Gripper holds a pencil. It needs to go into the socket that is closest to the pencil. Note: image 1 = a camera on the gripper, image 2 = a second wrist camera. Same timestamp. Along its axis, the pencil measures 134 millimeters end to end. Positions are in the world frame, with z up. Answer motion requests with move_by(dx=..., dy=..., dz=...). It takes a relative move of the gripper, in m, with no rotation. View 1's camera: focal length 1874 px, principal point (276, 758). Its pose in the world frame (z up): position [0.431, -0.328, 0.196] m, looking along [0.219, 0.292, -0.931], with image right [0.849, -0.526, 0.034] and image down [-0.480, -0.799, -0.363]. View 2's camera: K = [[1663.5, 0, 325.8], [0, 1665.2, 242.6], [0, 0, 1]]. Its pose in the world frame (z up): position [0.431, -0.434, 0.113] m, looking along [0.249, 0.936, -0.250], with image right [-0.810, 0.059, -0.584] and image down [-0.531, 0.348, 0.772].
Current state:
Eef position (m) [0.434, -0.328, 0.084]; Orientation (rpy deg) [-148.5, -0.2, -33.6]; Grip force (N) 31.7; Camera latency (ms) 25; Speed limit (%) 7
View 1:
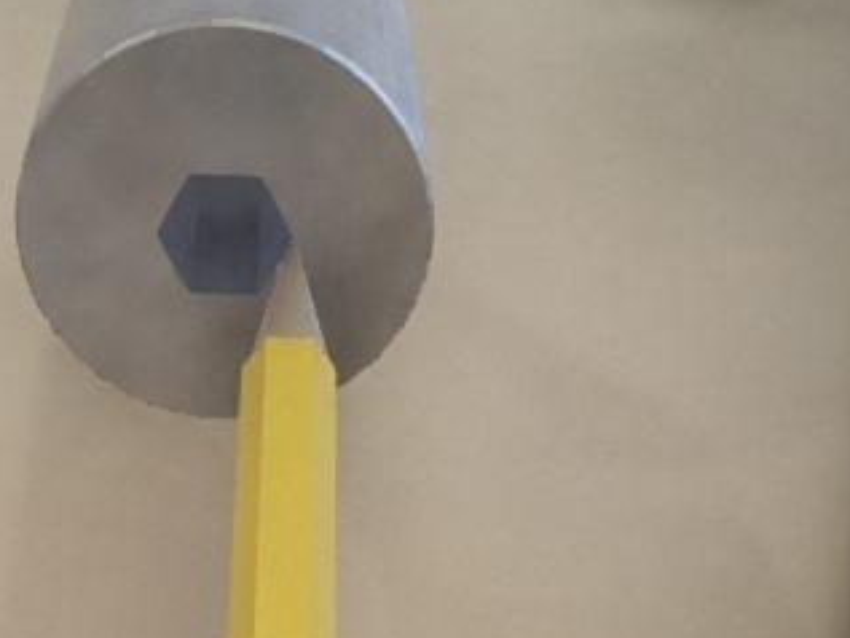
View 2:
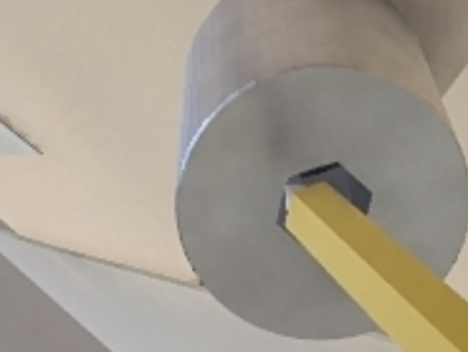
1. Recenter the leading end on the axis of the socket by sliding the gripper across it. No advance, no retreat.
move_by(dx=-0.005, dy=0.003, dz=0.000)
